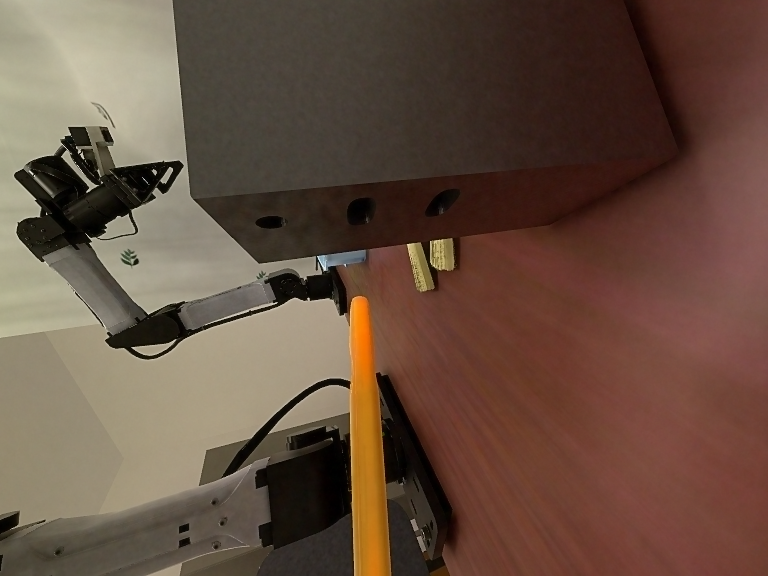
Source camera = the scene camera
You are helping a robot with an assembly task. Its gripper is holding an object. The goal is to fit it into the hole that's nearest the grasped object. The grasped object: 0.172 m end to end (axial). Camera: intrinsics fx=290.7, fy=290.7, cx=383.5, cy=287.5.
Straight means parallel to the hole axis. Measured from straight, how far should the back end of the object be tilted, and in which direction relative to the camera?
3°, away from the camera
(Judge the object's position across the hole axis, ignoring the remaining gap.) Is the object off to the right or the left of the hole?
It's off to the left.
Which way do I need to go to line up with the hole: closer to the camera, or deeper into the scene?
Deeper into the scene.
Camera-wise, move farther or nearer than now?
Farther
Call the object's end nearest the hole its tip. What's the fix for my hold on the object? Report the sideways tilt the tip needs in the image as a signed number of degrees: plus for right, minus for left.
-7°
